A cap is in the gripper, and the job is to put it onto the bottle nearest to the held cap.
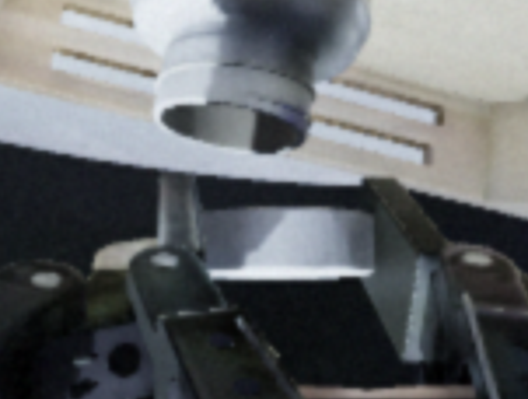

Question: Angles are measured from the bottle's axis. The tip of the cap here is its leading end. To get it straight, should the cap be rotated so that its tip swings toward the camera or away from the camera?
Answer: Away from the camera

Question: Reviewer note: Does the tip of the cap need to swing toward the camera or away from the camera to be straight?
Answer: The tip needs to swing 5° away from the camera.

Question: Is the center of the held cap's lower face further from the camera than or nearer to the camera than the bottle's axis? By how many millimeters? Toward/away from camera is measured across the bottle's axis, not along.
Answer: Hard to tell from this view: somewhere between 7 mm nearer and 4 mm further. A closer look or another angle would help.

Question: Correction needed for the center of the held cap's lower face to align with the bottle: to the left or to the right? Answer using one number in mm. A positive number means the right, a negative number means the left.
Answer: -14

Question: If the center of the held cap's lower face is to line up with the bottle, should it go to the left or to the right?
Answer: left

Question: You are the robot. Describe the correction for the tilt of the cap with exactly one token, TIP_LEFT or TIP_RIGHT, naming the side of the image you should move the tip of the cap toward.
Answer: TIP_RIGHT
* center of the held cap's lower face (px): [277, 219]
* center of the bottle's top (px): [228, 129]
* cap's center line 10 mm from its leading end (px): [278, 267]
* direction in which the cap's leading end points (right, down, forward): [0.00, -0.98, 0.20]
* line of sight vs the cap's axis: 83°
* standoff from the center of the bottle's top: 20 mm
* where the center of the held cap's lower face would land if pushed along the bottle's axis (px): [290, 132]
